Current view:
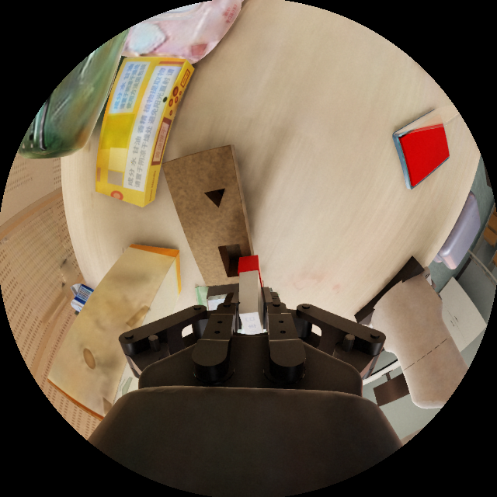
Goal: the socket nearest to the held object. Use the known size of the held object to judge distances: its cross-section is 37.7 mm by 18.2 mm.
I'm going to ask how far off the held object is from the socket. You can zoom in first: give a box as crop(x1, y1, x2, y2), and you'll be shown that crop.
crop(160, 210, 320, 370)
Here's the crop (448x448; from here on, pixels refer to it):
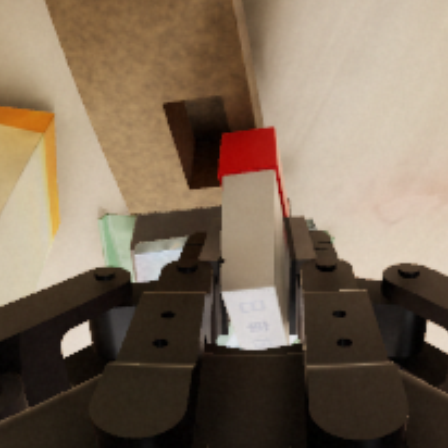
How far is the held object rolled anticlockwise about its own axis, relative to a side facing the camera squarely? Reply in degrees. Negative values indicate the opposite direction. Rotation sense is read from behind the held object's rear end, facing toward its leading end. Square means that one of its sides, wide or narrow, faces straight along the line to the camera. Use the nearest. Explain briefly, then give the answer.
Across its leading end, its midline runs from (232, 176) to (282, 170)
Square to the camera, that would run from (231, 173) to (282, 173)
So it's rolled about 9° anticlockwise
Answer: 9
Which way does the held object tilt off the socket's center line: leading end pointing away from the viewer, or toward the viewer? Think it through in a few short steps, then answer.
Leading end at (257, 173)
50 mm back along its center line: (258, 283)
If it were straight, that would be at (260, 291)
The difference has a component of 7.2 px toward the viewer
At about 2.01 px/mm, that's 7.2 / 2.01 = 3.6 mm
Its rear end leans asin(3.6 / 50) = 4° that way, so its leading end points away from the viewer
Answer: Away
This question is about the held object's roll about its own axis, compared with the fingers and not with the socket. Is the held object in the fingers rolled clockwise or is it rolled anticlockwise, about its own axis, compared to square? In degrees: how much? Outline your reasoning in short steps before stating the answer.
Across its leading end, its midline runs from (232, 176) to (282, 170)
Square in the fingers, that would run from (231, 174) to (282, 172)
So it's rolled about 8° anticlockwise
Answer: 8° anticlockwise
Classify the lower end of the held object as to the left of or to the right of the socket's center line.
Right
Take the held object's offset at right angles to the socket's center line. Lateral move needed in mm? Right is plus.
-19.0 mm
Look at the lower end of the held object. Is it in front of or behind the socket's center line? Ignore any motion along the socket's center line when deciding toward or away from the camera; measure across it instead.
Behind
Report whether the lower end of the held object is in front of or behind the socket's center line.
Behind
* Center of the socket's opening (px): (204, 146)
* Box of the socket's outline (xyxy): [161, 94, 242, 189]
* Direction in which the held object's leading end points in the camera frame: [0.01, -0.50, 0.86]
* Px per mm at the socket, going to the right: 2.9
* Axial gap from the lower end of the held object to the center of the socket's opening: 3.7 mm
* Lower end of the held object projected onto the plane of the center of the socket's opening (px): (256, 166)
